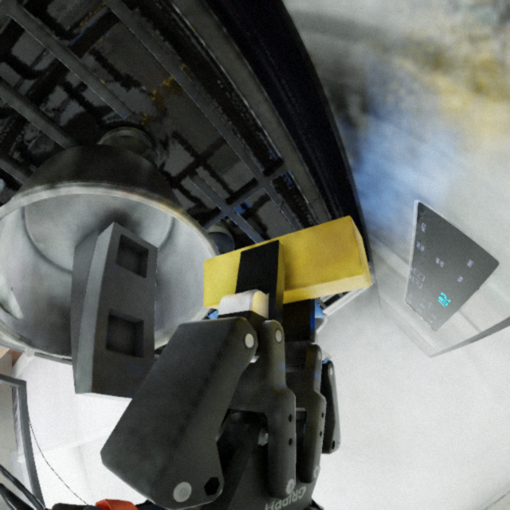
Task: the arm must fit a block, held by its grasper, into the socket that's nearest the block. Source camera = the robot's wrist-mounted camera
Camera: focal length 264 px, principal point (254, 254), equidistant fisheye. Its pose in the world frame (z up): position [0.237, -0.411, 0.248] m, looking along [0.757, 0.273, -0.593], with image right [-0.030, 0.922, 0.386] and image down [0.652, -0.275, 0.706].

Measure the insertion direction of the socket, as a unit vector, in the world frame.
[0.57, -0.78, -0.24]
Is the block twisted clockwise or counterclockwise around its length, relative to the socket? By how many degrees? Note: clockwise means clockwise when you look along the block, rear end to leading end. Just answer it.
Counterclockwise, 8°
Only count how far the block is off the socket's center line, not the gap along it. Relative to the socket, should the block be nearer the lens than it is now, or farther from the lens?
Nearer
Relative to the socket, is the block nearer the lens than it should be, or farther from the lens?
Farther
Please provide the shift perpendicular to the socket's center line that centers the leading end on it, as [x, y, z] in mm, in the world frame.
[-7.1, -7.9, 8.8]
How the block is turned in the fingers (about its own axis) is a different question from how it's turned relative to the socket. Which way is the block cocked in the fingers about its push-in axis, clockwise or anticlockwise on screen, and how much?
anticlockwise, 13°
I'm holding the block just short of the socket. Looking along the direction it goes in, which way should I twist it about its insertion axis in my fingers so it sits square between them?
Clockwise
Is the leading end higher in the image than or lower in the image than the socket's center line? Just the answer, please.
Higher
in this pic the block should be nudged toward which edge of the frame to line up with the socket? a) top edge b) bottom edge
b
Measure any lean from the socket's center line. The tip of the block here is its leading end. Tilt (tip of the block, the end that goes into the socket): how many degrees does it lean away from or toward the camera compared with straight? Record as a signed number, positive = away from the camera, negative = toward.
7°
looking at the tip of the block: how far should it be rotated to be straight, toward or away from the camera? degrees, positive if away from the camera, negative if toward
-7°
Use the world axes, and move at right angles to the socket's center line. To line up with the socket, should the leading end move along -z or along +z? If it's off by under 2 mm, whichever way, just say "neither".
+z
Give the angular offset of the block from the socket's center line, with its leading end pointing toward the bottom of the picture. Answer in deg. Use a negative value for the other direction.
-10
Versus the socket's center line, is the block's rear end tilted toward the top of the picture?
No
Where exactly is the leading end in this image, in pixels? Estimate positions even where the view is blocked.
(219, 287)
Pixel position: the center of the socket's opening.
(125, 333)
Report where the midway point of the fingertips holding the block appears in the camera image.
(279, 264)
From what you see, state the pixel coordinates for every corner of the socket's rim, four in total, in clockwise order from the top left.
(108, 307), (143, 320), (143, 358), (105, 349)
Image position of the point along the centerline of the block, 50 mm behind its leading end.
(298, 268)
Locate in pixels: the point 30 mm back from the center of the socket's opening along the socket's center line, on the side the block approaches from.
(149, 323)
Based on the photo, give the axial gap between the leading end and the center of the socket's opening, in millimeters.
82 mm
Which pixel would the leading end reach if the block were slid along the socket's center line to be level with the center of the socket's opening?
(136, 324)
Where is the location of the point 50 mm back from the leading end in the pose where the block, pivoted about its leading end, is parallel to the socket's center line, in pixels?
(295, 251)
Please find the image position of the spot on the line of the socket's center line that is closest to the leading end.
(209, 297)
